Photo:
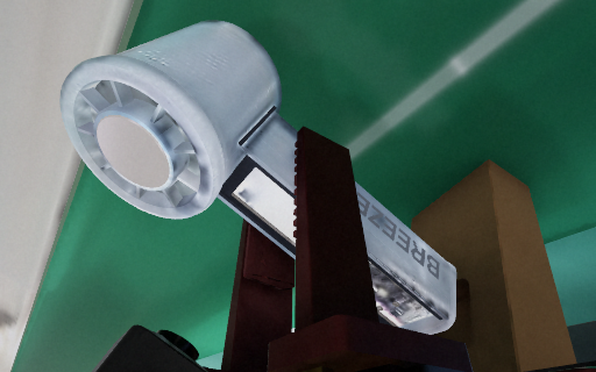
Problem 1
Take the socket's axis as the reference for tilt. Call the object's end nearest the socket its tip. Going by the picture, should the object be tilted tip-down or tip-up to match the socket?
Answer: tip-up
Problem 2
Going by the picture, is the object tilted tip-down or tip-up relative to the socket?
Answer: tip-down
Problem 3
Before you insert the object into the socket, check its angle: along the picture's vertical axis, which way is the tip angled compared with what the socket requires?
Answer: Down
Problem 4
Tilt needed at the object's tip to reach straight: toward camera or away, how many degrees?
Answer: Toward, 5°
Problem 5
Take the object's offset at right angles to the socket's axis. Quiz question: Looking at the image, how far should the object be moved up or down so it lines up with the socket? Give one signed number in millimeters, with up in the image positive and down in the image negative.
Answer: -3.2 mm
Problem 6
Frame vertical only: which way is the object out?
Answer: Toward the top
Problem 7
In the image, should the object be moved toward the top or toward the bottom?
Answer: Bottom
